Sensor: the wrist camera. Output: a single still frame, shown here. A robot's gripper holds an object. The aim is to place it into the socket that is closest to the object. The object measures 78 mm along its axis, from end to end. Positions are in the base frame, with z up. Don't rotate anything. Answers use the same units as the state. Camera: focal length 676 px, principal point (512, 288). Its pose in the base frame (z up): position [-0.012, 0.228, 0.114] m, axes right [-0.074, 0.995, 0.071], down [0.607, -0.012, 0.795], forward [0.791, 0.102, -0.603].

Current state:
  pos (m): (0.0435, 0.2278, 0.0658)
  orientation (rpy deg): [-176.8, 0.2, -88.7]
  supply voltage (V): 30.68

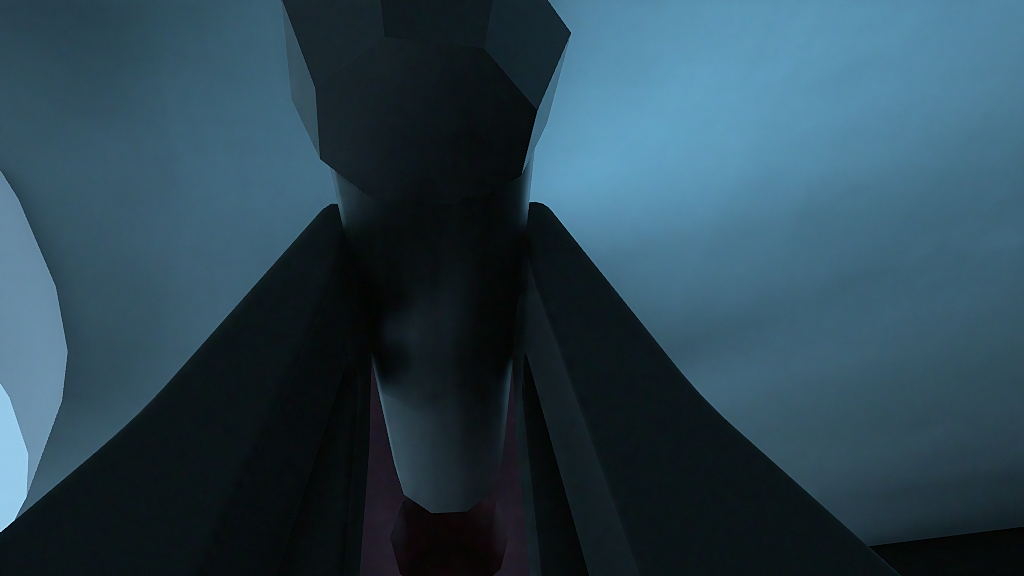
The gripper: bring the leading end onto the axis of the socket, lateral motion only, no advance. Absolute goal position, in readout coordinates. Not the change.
(0.0435, 0.2280, 0.0691)

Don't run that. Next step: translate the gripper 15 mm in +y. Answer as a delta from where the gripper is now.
(0.0000, 0.0150, 0.0000)
